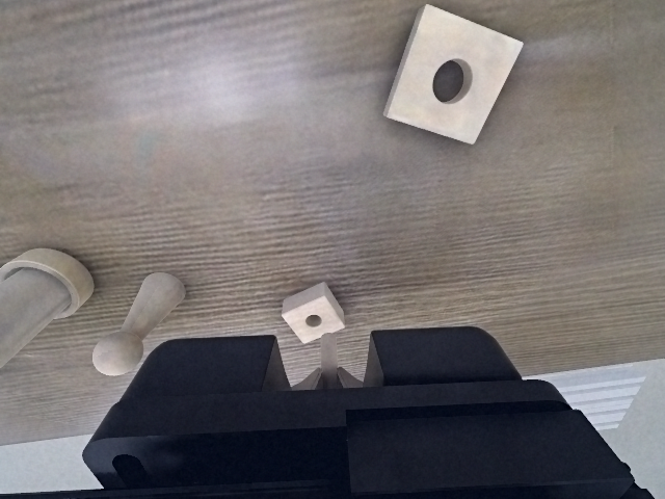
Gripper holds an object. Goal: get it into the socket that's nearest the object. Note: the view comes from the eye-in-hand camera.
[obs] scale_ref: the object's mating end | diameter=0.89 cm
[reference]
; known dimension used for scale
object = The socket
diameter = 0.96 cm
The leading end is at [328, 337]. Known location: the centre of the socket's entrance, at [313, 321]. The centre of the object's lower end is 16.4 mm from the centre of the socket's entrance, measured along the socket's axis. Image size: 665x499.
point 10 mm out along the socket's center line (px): [313, 333]
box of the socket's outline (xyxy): [305, 315, 321, 327]
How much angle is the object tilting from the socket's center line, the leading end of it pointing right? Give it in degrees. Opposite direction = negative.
+1
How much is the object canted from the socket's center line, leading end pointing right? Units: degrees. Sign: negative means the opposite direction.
+1
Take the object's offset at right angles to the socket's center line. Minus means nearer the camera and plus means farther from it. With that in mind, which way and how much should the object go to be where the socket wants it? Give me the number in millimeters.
+2.5 mm
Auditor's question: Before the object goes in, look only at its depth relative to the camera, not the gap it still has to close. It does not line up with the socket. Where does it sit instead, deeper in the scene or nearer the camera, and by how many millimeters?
Nearer the camera, 2.5 mm
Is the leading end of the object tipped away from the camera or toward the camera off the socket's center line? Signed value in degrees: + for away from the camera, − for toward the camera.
-1
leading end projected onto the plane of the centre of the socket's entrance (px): [327, 317]
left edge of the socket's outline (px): [305, 321]
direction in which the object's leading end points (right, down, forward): [-0.03, -0.51, 0.86]
